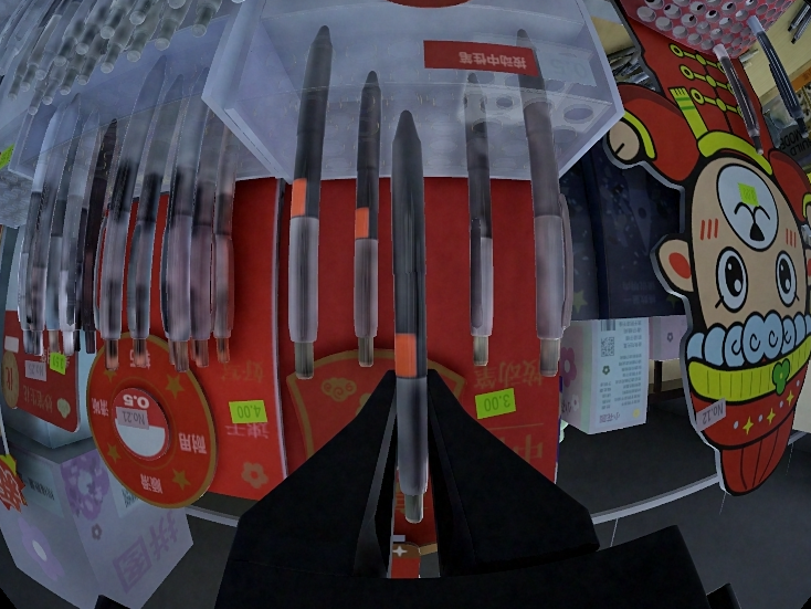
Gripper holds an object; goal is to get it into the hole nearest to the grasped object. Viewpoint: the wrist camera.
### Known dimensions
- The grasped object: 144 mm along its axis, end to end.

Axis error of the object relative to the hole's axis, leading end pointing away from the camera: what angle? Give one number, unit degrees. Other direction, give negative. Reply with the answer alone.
-3
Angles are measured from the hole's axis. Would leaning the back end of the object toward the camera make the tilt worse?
No
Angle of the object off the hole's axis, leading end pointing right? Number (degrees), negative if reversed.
-1
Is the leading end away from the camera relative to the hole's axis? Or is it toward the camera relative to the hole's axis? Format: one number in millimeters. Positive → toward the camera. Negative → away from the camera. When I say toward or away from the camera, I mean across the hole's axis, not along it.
2
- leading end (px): (405, 111)
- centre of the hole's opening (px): (404, 103)
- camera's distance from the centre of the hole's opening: 13.4 cm
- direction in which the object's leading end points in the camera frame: [-0.02, -1.00, 0.05]
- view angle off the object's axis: 57°
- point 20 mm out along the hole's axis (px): (404, 148)
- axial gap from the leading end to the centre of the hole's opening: 6 mm
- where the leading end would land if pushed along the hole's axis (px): (405, 99)
